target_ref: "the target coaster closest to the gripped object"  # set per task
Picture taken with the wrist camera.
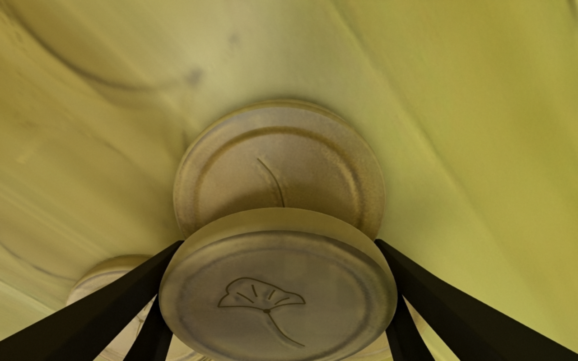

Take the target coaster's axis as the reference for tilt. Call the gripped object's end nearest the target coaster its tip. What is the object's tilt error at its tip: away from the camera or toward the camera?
The tip is off by 6.4° toward the camera.
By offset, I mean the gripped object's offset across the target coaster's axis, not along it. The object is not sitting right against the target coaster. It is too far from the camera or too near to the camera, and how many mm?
Too far from the camera, by 26 mm.
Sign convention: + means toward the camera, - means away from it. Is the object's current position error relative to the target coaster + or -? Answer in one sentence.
The error is -.
